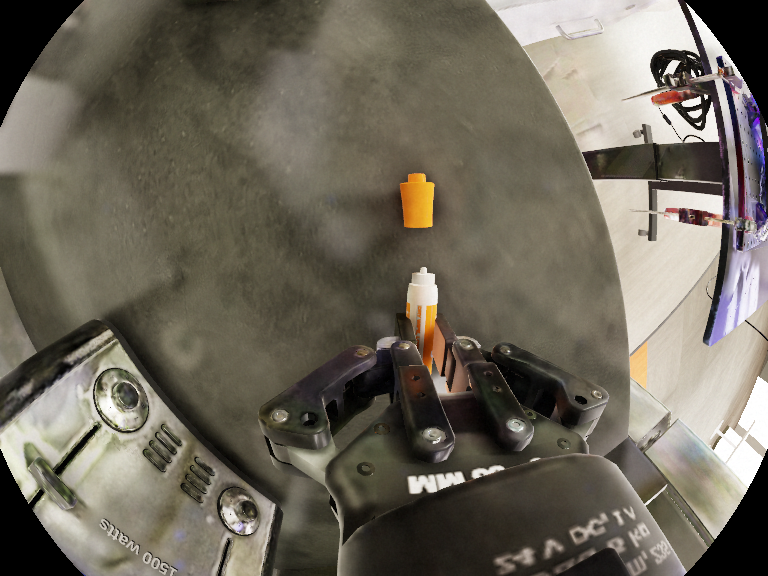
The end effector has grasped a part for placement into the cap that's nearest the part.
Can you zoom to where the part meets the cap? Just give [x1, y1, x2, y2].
[330, 160, 500, 330]
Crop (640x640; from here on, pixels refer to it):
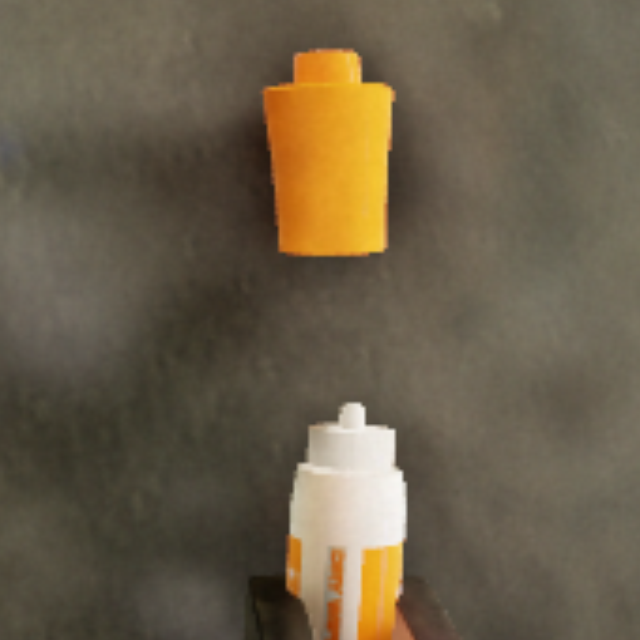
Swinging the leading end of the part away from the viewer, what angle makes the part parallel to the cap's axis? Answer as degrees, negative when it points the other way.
-9
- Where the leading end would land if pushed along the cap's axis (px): (352, 251)
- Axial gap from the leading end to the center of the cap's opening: 22.3 mm
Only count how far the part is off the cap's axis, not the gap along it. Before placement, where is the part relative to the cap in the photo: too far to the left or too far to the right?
It's too far to the right.
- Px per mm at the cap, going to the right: 6.8
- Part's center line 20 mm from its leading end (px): (346, 535)
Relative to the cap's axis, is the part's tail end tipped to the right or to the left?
Left
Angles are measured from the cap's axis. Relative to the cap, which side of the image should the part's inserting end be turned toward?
Left
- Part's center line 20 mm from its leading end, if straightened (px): (353, 530)
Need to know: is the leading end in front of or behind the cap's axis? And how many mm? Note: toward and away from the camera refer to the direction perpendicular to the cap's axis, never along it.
Can't tell exactly from this view: somewhere between 8.0 mm in front and 17.0 mm behind. I'd look again from closer, or from another side.
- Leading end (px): (353, 402)
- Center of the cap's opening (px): (332, 249)
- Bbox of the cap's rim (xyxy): [284, 245, 379, 254]
